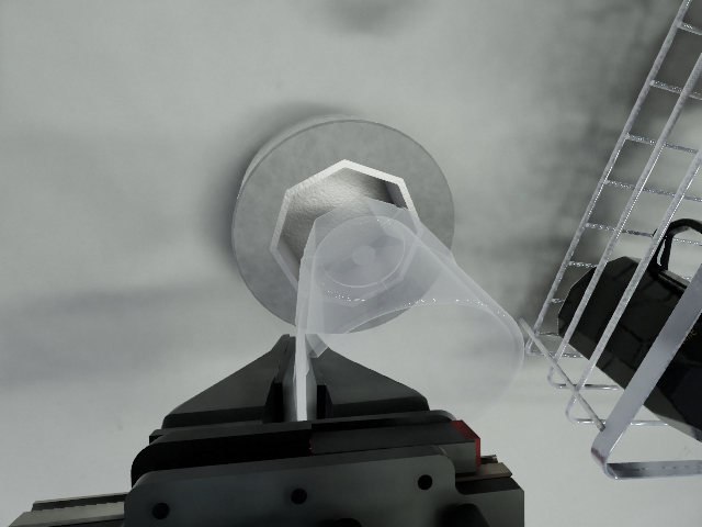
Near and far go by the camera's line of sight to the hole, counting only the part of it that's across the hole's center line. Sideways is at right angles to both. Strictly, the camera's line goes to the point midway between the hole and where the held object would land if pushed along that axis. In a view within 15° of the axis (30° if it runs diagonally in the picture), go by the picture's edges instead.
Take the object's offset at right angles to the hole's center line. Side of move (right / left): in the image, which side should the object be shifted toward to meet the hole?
Left
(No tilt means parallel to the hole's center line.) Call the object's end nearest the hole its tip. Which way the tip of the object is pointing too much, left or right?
It points too much to the right.
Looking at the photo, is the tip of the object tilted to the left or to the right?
To the right.
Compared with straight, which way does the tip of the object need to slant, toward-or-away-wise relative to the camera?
Away from the camera
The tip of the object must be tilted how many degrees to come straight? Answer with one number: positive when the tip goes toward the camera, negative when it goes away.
-10°
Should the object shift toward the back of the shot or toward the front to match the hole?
Toward the front
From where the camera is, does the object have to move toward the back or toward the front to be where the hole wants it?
front
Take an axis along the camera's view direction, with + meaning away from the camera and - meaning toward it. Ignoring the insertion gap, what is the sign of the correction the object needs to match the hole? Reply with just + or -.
-
